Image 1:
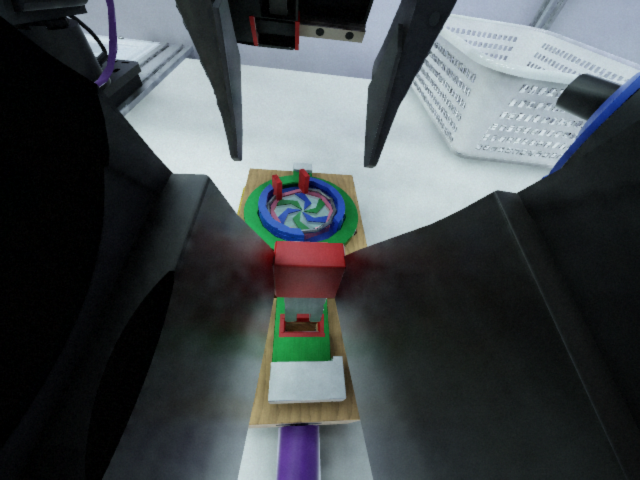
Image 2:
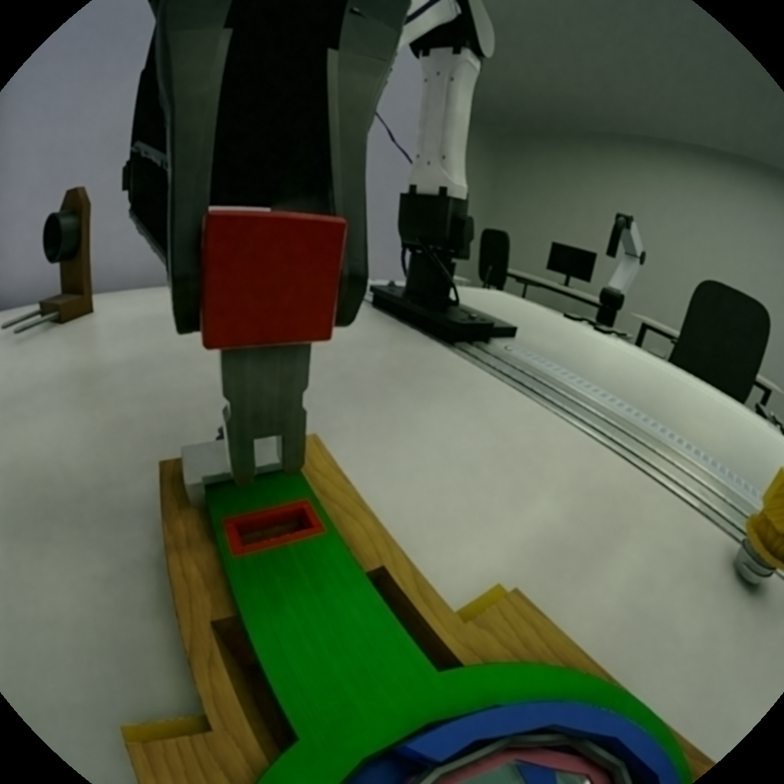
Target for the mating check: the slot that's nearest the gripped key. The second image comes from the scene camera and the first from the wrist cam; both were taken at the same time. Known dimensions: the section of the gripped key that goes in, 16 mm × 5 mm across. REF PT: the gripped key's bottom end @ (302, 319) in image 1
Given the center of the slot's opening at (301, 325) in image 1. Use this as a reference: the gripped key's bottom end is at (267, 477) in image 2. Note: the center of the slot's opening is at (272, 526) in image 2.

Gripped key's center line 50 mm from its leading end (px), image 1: (309, 256)
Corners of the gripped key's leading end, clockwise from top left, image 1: (287, 315), (317, 316), (317, 323), (286, 322)
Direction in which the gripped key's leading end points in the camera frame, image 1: [-0.10, 0.64, 0.76]
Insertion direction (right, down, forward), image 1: [-0.11, 0.63, 0.77]
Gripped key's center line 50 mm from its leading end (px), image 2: (272, 225)
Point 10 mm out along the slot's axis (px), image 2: (269, 496)
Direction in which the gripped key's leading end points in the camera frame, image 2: [-0.17, 0.88, 0.44]
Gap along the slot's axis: 13.6 mm
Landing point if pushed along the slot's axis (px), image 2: (271, 518)
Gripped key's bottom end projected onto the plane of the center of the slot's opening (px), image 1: (301, 329)
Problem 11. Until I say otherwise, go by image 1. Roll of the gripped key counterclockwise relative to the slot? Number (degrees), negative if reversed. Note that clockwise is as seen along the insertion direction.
-1
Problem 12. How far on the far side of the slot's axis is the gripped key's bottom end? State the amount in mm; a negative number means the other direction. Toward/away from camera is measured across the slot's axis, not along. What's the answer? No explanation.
-2.4
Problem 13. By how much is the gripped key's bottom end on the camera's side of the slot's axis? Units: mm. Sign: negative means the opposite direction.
+2.4
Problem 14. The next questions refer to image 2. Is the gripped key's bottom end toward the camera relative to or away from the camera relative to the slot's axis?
Away
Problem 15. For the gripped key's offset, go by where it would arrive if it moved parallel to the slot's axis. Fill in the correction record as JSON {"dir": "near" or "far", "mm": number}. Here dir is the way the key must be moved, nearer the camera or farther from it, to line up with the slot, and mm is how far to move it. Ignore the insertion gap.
{"dir": "near", "mm": 2.4}
